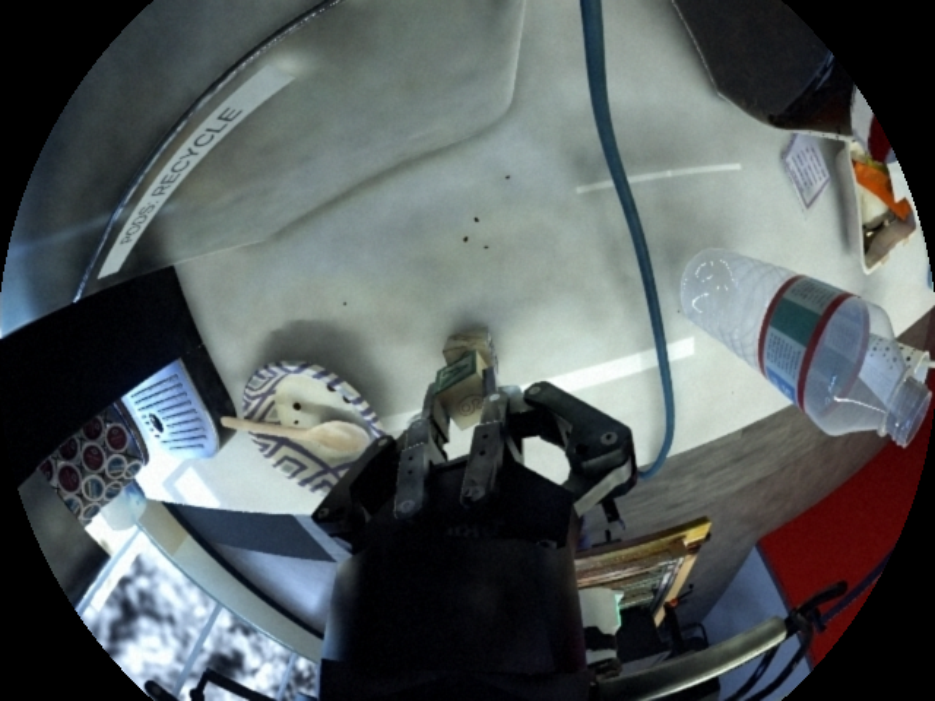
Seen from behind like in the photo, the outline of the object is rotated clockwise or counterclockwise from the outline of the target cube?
counterclockwise

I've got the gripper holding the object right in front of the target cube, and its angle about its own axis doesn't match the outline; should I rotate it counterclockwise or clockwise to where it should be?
Rotate it 16° clockwise.

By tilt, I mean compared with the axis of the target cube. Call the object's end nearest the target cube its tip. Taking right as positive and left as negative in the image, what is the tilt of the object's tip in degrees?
-3°

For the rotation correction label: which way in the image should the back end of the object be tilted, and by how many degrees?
Left, 3°

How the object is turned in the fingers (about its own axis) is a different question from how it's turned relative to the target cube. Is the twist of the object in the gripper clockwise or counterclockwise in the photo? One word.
counterclockwise

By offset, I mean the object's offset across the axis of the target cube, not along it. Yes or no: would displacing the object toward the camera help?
Yes
